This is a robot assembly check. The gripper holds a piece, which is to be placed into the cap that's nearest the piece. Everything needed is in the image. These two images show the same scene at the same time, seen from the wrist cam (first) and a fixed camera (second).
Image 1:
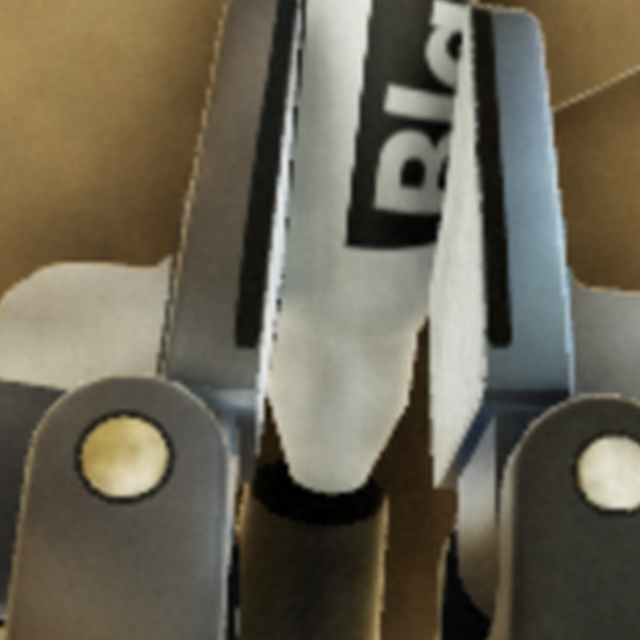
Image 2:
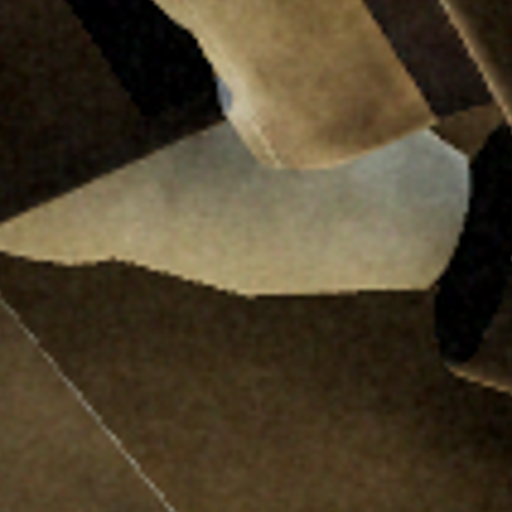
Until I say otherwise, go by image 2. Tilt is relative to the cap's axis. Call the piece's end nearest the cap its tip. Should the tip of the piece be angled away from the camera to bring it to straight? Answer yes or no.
no

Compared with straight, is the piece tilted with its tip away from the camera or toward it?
It's tilted with its tip away from the camera.

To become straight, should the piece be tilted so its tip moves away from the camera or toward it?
It should be tilted so its tip moves toward the camera.

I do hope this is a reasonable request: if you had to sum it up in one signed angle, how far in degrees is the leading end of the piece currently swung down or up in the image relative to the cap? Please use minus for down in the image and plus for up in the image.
-3°

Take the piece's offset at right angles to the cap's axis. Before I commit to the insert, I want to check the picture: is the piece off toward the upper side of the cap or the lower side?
It's off toward the upper side in the picture.
